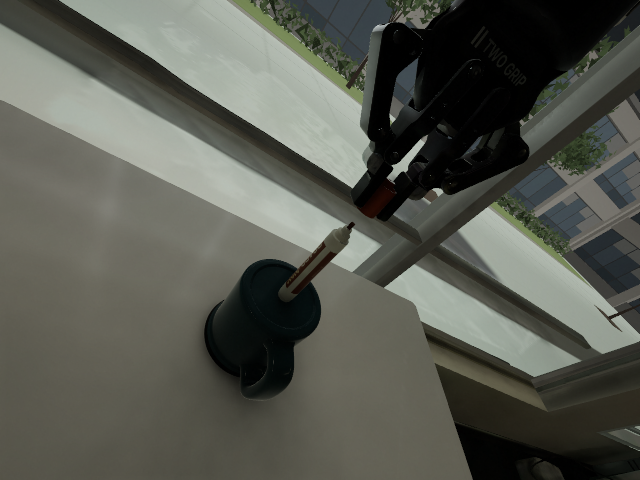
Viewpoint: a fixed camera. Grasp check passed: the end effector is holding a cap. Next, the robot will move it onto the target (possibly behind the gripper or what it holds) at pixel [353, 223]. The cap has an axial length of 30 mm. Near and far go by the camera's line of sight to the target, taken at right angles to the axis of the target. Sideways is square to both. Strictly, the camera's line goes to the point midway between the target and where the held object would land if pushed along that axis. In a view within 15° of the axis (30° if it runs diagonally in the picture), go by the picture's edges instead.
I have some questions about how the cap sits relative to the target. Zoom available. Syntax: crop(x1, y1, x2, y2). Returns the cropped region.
crop(310, 160, 410, 260)
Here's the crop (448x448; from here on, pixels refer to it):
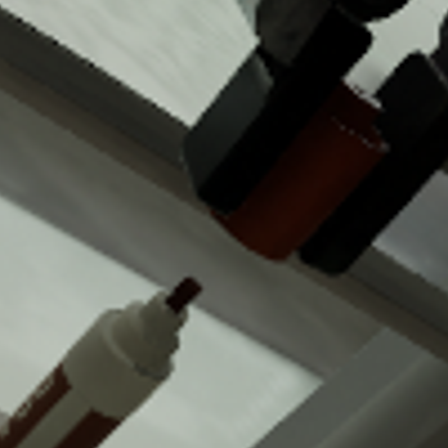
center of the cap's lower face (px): [245, 228]
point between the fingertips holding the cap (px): [253, 214]
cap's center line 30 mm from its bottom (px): [360, 92]
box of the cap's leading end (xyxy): [204, 193, 286, 263]
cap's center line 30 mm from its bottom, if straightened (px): [365, 101]
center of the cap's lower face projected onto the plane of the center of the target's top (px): [193, 283]
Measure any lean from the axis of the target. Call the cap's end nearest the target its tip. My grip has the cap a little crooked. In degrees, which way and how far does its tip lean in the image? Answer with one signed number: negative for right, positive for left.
-3°
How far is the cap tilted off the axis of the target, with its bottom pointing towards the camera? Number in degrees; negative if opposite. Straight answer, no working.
5
